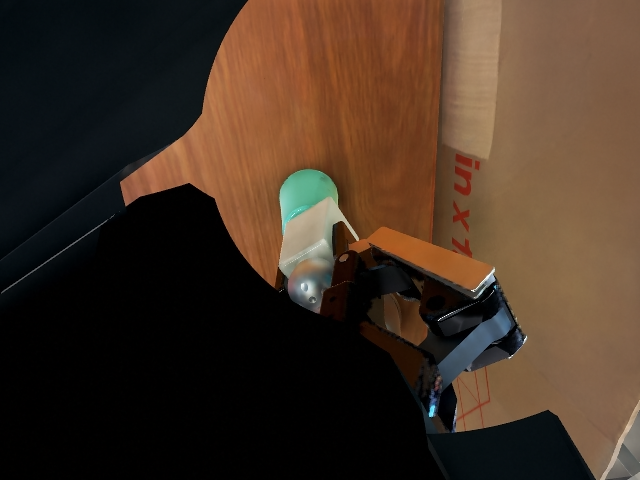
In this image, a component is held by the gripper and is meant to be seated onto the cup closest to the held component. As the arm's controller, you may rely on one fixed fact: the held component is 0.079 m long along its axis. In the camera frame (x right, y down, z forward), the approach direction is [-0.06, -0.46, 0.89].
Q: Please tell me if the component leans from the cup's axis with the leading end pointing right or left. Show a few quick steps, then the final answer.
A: Leading end at (322, 230)
50 mm back along its center line: (317, 268)
If it were straight, that would be at (328, 272)
The difference has a component of 10.9 px left
At about 1.91 px/mm, that's 10.9 / 1.91 = 5.7 mm
Its rear end leans asin(5.7 / 50) = 7° that way, so its leading end points right
=> right
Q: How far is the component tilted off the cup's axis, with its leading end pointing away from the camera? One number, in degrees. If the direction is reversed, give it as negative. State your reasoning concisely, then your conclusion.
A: If it were straight, the component would be seen about 26° from end-on
It's seen about 23° from end-on
Its rear end leans 26 - 23 = 3° toward the camera, so its leading end points away from the camera
=> 3
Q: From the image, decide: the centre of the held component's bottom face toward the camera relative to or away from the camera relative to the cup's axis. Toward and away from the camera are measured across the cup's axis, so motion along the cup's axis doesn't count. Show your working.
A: Leading end at (322, 230), cup at (311, 232)
Gap along the axis ≈ 5.2 mm
Pushed straight on, it lands at (321, 227)
Its miss has a component of 4.1 px toward the camera
Scale that way ≈ 1.35 px/mm
Offset = 4.1 / 1.35 = 3.0 mm
=> toward
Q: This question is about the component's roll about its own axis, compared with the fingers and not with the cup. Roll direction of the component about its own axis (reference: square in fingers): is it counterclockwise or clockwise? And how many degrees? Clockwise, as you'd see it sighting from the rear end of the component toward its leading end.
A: counterclockwise, 1°
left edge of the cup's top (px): (283, 236)
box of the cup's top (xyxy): [283, 206, 339, 257]
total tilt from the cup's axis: 7°
